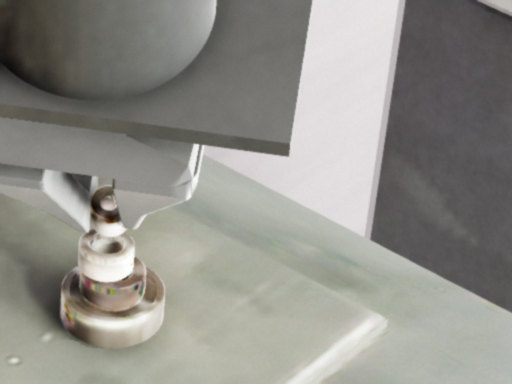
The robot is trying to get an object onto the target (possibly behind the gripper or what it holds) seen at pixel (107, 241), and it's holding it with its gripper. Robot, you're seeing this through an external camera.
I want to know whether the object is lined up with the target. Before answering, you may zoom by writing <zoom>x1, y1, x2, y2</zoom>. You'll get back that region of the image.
<zoom>70, 160, 200, 290</zoom>
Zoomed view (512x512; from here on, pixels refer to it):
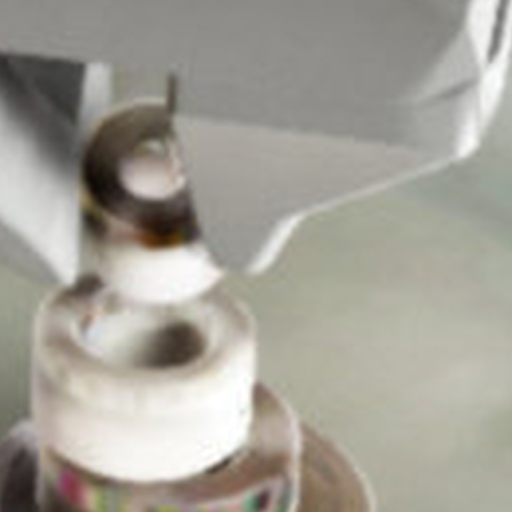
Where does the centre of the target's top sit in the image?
(145,321)
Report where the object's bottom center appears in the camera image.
(161,239)
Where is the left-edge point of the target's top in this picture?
(34,315)
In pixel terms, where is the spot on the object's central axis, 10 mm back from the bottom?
(156,172)
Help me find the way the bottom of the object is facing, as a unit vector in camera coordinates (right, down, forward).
[-0.03, 0.49, 0.87]
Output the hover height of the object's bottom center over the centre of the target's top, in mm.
4.0 mm
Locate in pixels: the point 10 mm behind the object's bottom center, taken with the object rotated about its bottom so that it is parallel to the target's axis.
(167,126)
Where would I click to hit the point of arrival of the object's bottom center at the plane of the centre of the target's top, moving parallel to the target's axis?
(158,284)
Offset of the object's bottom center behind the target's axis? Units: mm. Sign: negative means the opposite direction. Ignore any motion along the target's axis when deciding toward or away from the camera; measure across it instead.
4.7
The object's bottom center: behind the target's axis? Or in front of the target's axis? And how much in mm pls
Behind, 4.7 mm
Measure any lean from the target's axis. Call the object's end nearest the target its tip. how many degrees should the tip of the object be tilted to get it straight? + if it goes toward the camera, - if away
+26°
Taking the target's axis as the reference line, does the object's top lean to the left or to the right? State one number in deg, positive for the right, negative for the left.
-3
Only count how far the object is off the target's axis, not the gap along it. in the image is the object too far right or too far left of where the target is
too far right
